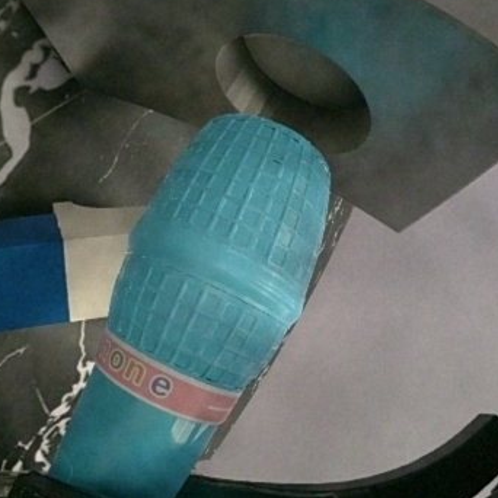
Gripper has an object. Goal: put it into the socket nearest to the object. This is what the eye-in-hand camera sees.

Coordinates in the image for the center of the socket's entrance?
(290, 99)
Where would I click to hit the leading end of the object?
(269, 150)
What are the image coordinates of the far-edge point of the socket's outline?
(271, 135)
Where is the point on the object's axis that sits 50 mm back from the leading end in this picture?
(191, 323)
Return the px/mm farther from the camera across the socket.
2.2
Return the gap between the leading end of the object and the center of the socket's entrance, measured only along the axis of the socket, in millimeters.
12.5 mm
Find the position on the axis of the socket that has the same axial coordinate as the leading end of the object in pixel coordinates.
(271, 134)
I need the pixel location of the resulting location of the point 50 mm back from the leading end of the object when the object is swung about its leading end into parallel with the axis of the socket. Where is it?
(175, 314)
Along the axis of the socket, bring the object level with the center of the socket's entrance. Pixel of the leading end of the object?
(287, 117)
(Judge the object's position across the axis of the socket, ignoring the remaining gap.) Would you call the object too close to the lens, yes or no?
No
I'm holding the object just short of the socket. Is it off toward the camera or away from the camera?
It's off away from the camera.
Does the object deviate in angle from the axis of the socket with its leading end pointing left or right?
Left
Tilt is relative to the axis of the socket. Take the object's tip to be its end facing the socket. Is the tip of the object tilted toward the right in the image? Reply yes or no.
no
